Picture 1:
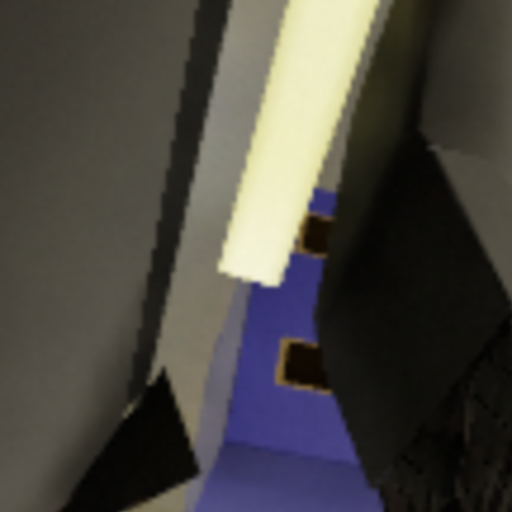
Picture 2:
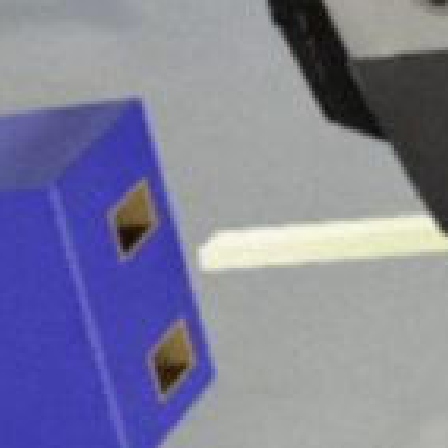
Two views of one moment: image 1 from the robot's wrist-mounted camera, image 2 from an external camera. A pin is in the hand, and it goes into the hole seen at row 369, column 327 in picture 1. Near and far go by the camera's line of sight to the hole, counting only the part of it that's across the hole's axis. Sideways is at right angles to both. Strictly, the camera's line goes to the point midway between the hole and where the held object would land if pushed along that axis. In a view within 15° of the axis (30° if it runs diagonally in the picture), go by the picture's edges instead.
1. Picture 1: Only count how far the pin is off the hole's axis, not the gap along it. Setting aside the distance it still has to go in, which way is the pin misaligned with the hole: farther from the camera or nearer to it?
Farther

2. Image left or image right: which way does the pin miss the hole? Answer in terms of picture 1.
Image left

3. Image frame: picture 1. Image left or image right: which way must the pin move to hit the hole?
Image right

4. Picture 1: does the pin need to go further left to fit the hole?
no
